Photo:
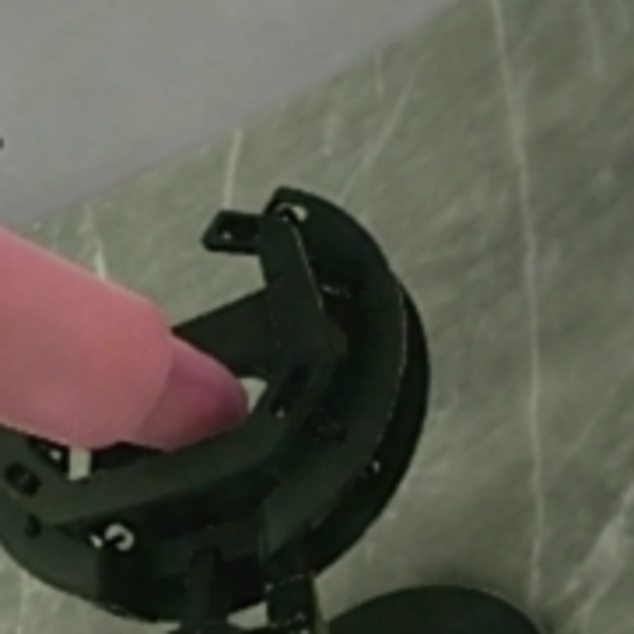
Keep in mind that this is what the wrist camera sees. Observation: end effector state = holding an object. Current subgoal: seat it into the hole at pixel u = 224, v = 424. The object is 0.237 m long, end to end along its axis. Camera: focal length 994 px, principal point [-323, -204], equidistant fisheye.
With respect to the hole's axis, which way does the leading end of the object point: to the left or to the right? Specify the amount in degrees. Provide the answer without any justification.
14 deg right

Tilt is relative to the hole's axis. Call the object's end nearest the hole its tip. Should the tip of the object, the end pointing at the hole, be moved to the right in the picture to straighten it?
No

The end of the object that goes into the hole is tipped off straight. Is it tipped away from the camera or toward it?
toward

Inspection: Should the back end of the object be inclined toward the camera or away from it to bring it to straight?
The back end should be inclined 7° toward the camera.

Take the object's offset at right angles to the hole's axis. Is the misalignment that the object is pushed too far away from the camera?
No

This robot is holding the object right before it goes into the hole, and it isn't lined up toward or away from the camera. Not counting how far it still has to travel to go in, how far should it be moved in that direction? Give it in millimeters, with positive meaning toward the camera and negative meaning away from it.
-16 mm
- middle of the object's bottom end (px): [221, 415]
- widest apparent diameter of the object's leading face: 79 px
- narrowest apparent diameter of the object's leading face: 54 px
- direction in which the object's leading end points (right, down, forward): [0.85, 0.52, 0.06]
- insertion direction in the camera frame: [0.68, 0.71, 0.16]
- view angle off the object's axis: 42 deg
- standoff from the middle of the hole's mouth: 28 mm
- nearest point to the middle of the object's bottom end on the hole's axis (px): [178, 381]
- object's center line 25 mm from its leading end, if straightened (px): [174, 371]
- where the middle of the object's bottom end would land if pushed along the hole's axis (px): [264, 456]
